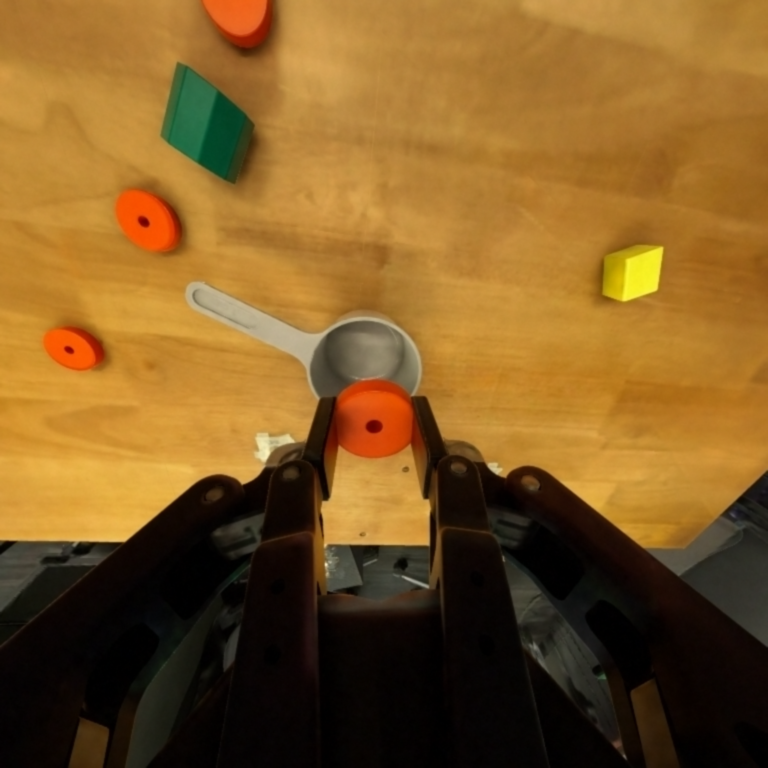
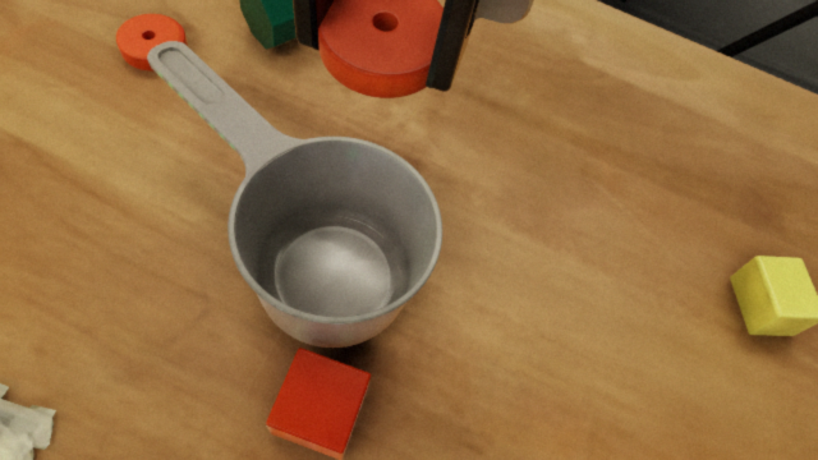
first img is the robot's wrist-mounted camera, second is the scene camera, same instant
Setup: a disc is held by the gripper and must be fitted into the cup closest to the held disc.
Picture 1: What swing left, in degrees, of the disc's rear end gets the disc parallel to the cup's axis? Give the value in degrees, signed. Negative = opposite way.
-1
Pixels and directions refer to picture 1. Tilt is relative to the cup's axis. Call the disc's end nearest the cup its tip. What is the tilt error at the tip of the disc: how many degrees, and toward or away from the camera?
4° toward the camera
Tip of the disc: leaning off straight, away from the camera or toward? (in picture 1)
Toward
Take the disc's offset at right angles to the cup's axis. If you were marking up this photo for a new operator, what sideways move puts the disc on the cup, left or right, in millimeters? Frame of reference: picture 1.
Left, 4.5 mm
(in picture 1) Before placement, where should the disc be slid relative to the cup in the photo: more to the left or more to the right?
It should be slid more to the left.
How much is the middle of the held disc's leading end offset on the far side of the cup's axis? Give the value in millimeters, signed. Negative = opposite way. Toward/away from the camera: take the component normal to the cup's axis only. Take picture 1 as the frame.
-17.1
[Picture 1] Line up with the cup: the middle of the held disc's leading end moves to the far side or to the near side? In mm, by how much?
far side, 17.1 mm
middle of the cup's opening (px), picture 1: [365, 374]
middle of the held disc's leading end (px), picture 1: [374, 413]
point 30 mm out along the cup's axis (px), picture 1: [365, 393]
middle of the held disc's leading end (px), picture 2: [383, 49]
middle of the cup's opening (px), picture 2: [338, 221]
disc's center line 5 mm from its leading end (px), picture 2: [384, 36]
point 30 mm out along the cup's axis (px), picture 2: [341, 180]
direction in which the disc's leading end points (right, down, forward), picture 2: [-0.11, 0.42, 0.90]
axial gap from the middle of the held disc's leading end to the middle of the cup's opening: 79.2 mm
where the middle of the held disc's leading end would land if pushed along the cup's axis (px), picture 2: [362, 191]
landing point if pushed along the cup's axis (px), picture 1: [370, 353]
